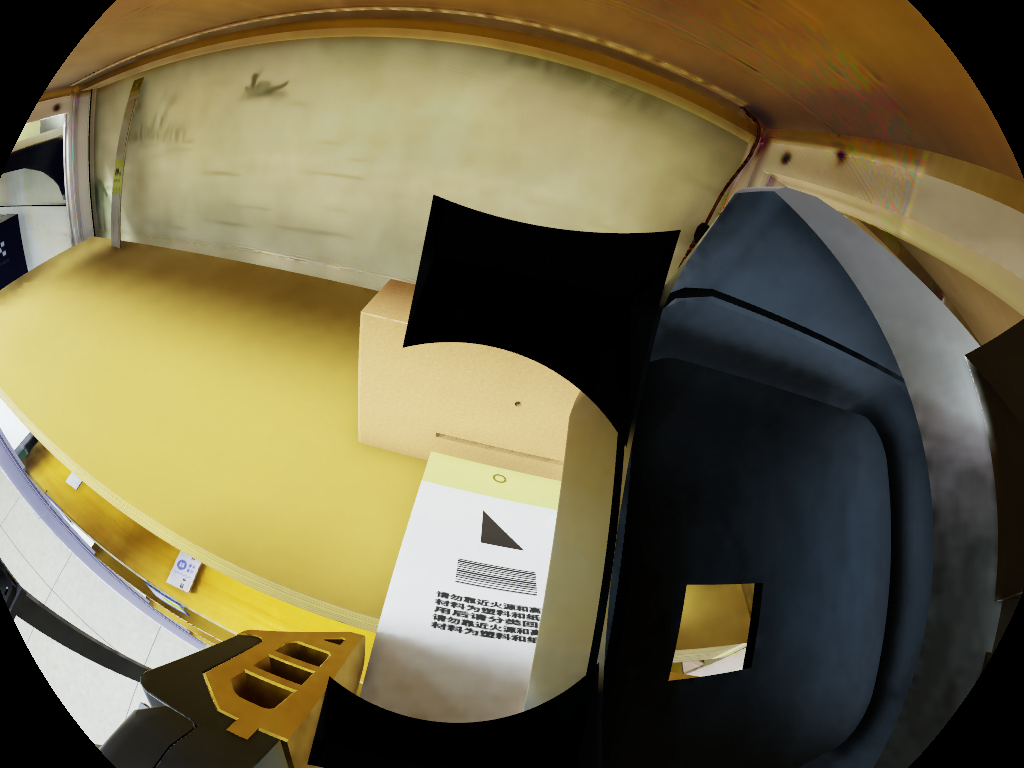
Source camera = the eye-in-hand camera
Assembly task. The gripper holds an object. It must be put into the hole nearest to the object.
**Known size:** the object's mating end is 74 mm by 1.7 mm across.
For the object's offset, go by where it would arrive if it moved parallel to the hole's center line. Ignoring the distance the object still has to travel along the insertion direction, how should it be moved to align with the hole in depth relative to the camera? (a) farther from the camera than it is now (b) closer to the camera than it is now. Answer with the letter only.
a
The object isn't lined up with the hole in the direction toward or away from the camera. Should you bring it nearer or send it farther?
Farther
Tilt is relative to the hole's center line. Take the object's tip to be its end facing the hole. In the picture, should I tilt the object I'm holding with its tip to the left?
No
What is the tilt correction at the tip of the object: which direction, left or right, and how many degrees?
Right, 2°
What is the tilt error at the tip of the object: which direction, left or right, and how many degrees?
Left, 2°
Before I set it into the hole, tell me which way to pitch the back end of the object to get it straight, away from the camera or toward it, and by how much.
Away from the camera by 13°
